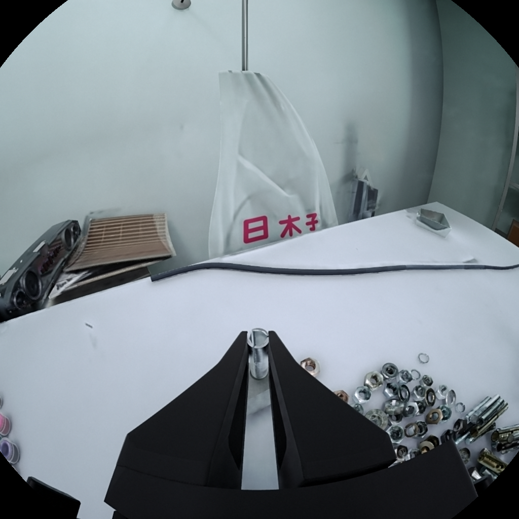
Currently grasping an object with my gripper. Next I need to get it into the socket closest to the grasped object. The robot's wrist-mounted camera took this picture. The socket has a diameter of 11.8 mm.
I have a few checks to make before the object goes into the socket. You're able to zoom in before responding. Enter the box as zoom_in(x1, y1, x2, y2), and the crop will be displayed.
zoom_in(220, 300, 320, 400)
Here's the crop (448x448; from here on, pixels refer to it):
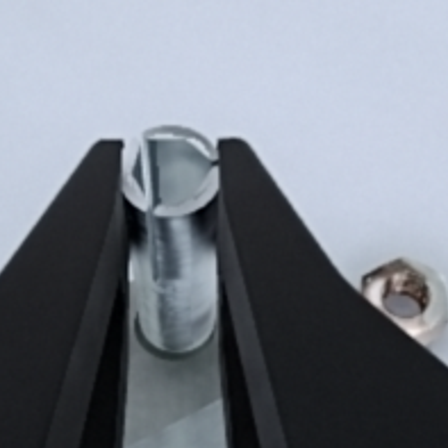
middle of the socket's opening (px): [174, 325]
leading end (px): [177, 317]
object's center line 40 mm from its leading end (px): [171, 198]
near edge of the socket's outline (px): [175, 360]
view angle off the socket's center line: 27.2°
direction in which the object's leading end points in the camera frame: [0.02, 0.74, 0.68]
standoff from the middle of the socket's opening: 8 mm
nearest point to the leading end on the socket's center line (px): [174, 301]
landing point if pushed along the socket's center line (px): [177, 340]

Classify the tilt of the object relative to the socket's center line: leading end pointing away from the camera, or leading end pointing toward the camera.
away

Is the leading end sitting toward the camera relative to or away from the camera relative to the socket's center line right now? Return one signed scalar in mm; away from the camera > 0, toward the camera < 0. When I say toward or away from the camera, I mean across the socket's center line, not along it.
-3

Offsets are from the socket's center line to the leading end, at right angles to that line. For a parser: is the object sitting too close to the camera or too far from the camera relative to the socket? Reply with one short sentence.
It is too close to the camera.
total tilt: 9.1°
